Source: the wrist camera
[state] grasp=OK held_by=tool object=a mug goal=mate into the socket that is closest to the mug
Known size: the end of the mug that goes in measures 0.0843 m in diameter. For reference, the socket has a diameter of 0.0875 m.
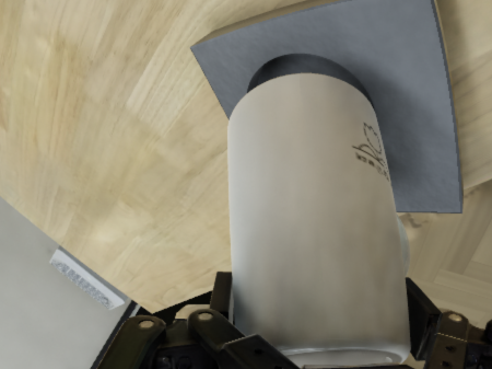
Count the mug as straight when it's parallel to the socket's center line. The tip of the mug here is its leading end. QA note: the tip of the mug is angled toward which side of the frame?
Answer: Left

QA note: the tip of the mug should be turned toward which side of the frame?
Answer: Right

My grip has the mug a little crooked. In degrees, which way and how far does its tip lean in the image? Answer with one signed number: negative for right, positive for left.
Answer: 23.8°

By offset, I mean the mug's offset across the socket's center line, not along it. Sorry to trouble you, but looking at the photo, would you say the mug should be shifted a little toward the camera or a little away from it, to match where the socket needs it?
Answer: away

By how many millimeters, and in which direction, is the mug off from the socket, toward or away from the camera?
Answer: 11 mm toward the camera

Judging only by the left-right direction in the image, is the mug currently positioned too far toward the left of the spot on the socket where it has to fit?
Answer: No

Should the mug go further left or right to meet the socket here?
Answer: left

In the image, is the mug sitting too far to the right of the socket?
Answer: Yes
